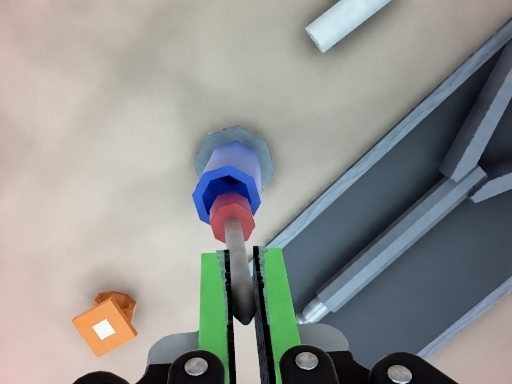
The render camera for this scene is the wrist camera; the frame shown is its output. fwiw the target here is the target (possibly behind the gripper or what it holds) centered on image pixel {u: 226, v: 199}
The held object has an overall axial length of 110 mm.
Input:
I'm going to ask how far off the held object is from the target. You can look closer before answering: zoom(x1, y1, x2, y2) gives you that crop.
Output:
zoom(170, 140, 310, 280)
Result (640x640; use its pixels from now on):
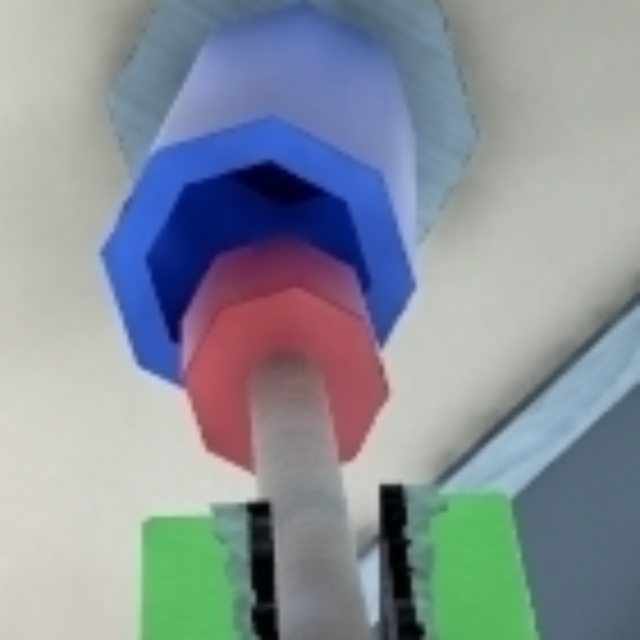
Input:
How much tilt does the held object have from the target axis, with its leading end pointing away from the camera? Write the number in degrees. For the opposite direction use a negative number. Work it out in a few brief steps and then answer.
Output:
If it were straight, the held object would be seen about 16° from end-on
It's seen about 15° from end-on
Its back end leans 16 - 15 = 1° closer to the camera, so its leading end points farther from the camera
So: 1
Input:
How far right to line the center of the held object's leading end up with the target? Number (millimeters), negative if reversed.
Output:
-3.1
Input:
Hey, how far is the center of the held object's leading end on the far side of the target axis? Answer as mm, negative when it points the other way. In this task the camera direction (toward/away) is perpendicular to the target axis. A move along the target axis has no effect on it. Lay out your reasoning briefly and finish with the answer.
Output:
Leading end at (278, 327), target at (258, 271)
Gap along the axis ≈ 3.8 mm
Pushed straight in, it lands at (280, 317)
Its miss has a component of 40.2 px farther from the camera
Scale that way ≈ 9.45 px/mm
Offset = 40.2 / 9.45 = 4.3 mm
So: 4.3
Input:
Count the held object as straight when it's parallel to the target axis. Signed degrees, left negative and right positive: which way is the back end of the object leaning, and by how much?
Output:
+5°
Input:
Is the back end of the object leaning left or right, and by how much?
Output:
Right, 5°
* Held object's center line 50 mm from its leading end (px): (300, 487)
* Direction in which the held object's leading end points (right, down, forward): [-0.08, -0.22, 0.97]
